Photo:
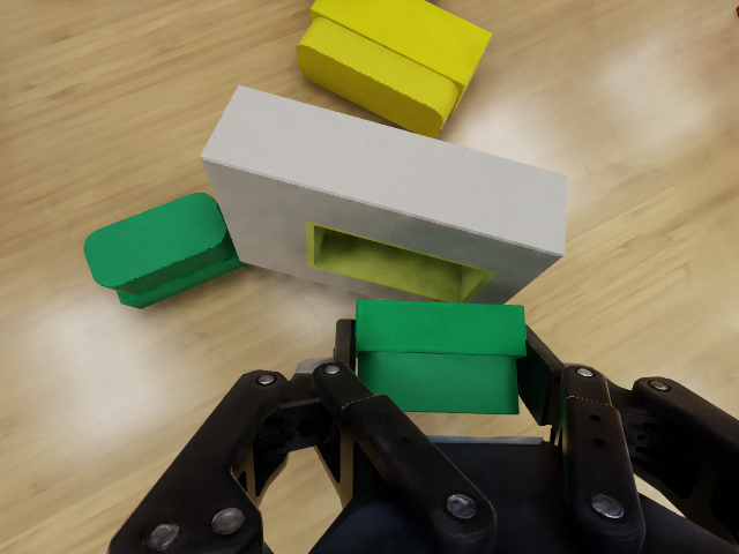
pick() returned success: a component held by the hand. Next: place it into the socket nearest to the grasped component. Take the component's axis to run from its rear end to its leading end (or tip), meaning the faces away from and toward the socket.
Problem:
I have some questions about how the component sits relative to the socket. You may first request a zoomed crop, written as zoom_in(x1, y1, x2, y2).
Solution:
zoom_in(200, 60, 650, 510)
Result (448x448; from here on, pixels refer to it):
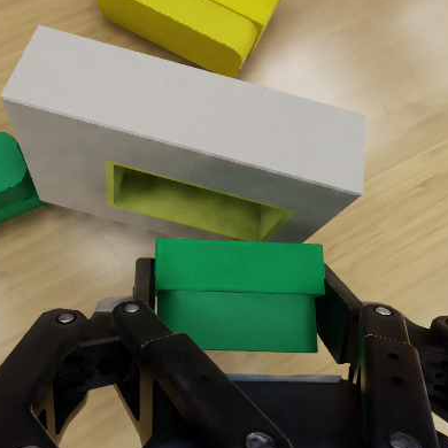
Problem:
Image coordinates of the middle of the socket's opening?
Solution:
x=192, y=207
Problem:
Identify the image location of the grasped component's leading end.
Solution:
x=232, y=249
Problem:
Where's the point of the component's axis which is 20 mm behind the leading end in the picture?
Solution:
x=233, y=298
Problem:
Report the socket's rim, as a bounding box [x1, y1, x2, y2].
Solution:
[113, 164, 287, 243]
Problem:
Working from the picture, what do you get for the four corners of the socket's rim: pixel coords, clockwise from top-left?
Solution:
x=113, y=164, x=287, y=211, x=257, y=243, x=113, y=205
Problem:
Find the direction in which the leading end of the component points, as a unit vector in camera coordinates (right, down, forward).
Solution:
[0.03, -0.96, 0.28]
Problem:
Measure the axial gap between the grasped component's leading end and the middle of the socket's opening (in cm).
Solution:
1.1
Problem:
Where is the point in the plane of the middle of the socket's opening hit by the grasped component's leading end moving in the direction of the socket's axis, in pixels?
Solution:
x=236, y=224
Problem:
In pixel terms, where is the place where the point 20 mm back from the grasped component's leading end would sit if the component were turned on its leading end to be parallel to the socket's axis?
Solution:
x=223, y=296
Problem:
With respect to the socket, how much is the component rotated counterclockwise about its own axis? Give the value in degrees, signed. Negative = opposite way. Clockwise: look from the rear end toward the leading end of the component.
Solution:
3.8
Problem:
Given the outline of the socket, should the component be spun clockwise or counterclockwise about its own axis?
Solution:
Clockwise
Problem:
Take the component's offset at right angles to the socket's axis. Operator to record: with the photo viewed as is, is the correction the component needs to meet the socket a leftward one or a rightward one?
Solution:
Leftward
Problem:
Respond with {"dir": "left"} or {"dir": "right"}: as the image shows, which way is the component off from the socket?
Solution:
{"dir": "right"}
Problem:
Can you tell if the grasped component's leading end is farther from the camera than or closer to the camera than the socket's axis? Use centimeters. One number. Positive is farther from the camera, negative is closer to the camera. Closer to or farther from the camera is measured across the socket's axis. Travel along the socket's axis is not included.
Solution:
0.7
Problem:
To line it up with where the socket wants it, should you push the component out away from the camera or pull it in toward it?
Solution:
Pull in
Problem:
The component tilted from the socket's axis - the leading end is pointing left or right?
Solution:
Left
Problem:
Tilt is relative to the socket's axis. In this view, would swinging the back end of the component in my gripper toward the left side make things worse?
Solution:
No
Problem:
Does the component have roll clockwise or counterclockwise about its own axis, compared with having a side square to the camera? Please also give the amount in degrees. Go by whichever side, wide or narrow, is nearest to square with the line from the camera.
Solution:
10.9 degrees clockwise
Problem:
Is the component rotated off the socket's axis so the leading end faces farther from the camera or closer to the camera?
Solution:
Closer
